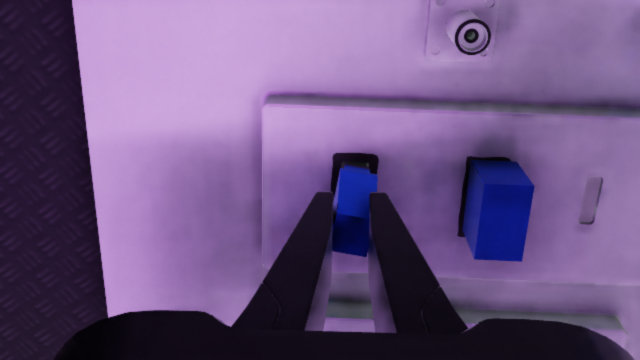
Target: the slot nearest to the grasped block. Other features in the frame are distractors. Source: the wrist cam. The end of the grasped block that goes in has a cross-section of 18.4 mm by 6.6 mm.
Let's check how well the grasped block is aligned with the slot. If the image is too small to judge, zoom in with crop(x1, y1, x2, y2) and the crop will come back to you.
crop(270, 140, 410, 280)
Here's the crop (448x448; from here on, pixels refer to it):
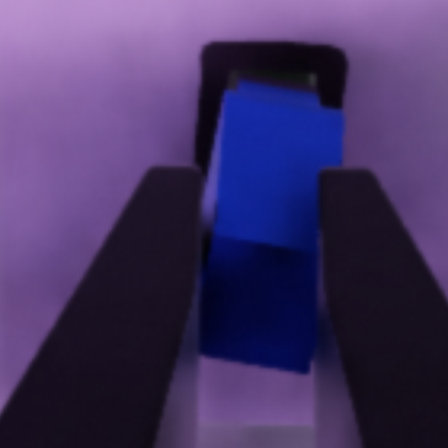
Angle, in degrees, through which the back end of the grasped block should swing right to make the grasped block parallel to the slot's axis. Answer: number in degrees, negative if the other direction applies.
0
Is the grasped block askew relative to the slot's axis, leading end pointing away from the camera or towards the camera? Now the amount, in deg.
4° away
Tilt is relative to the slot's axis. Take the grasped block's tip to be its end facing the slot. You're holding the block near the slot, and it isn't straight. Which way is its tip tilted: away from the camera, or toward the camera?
away
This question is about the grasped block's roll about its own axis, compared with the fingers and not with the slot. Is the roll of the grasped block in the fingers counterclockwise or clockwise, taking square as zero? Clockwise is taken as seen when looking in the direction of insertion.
Clockwise
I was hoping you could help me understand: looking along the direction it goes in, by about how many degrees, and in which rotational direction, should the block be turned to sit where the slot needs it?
8° counterclockwise
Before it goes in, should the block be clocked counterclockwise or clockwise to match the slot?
counterclockwise
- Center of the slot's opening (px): (266, 176)
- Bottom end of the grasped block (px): (257, 180)
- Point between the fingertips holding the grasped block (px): (245, 212)
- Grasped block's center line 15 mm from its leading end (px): (259, 248)
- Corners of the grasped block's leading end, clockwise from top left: (239, 72), (317, 85), (274, 285), (199, 272)
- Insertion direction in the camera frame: [0.03, -0.39, 0.92]
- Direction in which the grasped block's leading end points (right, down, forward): [0.03, -0.33, 0.94]
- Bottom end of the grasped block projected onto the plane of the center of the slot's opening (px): (257, 172)
